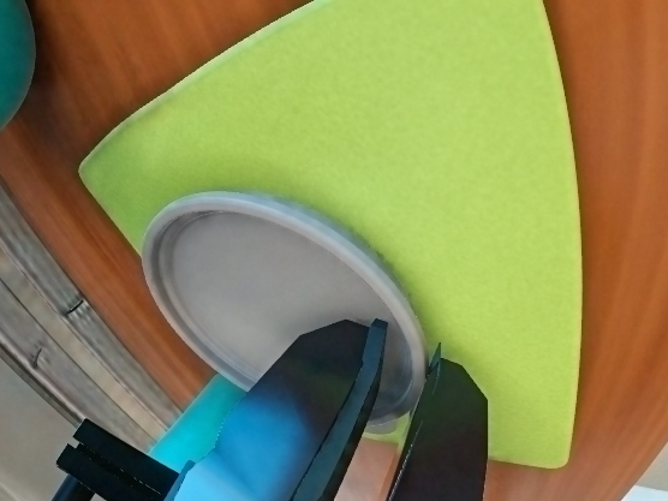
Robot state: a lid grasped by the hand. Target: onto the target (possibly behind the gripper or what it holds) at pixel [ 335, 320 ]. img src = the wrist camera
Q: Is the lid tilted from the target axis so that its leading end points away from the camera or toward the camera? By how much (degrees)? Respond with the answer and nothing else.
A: away, 1°
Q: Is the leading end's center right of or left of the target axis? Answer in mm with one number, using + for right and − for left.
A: -10.0
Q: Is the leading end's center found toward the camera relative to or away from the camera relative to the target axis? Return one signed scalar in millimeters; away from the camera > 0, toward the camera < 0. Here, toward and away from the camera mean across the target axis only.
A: 4.4
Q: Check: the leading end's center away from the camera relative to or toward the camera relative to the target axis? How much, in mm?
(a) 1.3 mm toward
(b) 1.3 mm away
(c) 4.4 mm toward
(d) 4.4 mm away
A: d
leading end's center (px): [284, 312]
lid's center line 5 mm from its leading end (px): [272, 329]
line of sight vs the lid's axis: 57°
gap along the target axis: 2.2 mm
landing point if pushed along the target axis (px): [288, 305]
